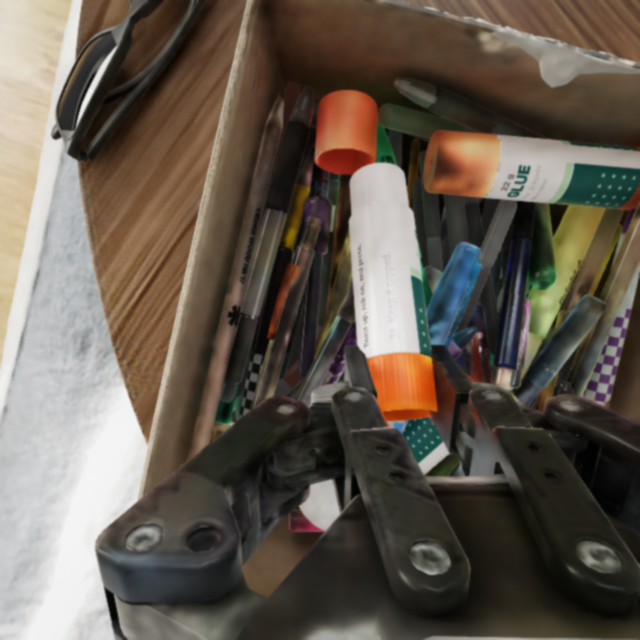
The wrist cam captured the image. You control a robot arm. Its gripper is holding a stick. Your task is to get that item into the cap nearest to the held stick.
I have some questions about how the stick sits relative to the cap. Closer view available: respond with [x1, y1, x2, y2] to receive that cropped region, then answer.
[280, 90, 550, 360]
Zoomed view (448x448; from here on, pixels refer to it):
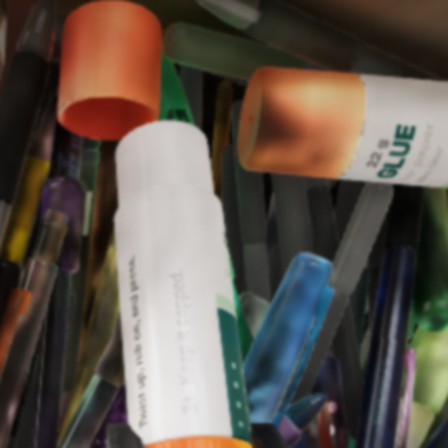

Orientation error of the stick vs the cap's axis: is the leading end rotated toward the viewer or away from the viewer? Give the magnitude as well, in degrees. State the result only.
Away, 14.8°

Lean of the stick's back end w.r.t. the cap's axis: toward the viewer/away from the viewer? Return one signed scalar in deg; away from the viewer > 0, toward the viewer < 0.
-14.8

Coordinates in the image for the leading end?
(161, 151)

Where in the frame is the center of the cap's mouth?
(107, 119)

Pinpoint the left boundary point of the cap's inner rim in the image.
(61, 118)

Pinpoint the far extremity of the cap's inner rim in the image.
(108, 139)

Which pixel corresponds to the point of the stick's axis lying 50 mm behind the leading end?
(178, 329)

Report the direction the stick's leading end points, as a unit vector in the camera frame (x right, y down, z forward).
[-0.04, -0.93, 0.36]

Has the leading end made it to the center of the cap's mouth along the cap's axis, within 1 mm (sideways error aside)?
No

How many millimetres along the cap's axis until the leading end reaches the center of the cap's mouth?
8.6 mm

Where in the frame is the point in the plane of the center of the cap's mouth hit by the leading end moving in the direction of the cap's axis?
(162, 119)

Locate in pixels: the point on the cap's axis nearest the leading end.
(106, 151)

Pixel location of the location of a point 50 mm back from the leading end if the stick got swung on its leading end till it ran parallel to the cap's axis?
(153, 345)
